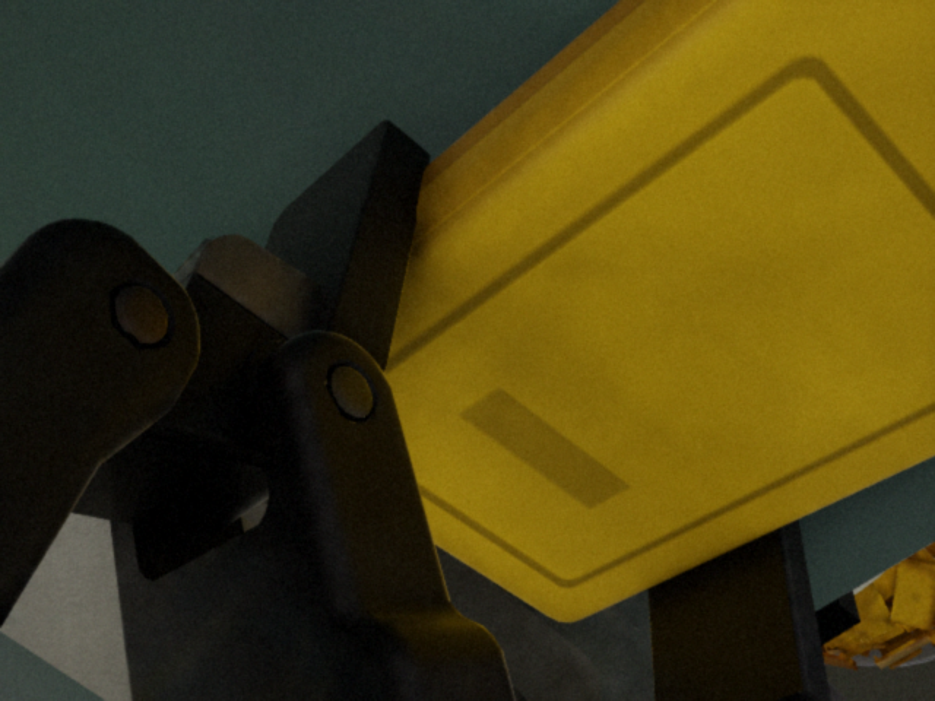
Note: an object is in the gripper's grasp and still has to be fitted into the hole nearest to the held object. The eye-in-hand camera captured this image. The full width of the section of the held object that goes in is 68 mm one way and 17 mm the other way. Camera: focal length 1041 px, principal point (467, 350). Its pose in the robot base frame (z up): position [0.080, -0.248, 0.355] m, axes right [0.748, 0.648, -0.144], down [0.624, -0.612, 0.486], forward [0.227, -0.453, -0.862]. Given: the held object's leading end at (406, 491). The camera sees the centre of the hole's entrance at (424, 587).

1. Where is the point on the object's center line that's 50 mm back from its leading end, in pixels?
(684, 318)
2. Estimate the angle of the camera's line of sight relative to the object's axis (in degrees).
51 deg
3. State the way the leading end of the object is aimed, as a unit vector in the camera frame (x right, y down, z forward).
[-0.69, 0.48, 0.53]
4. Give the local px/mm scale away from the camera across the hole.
4.1
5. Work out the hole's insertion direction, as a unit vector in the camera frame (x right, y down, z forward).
[-0.65, 0.61, 0.45]
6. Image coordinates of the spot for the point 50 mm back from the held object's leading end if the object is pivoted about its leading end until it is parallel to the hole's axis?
(658, 267)
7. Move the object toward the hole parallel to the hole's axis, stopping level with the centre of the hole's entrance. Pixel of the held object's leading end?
(365, 527)
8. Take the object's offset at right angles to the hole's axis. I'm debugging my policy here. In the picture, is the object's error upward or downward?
Upward
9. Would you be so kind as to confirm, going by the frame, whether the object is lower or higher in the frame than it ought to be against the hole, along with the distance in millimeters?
Higher, 12.4 mm
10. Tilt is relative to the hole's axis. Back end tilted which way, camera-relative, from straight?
Toward the camera.
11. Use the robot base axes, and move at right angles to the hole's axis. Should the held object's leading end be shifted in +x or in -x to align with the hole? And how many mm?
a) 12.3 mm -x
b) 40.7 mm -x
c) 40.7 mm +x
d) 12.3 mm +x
d
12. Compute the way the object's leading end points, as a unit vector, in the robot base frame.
[-0.10, -0.99, -0.12]
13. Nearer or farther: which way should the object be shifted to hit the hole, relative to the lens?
Farther
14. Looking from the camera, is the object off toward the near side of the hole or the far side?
Near side
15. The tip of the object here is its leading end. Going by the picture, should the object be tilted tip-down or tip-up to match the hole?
tip-down
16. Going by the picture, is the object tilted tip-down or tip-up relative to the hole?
tip-up
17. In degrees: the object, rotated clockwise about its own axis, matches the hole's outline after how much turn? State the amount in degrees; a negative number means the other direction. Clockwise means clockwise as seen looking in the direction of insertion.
12
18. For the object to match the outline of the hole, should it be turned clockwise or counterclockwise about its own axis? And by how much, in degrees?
Clockwise, 12 deg
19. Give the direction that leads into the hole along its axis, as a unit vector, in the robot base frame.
[0.00, -1.00, 0.00]
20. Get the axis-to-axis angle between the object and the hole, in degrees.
9 deg
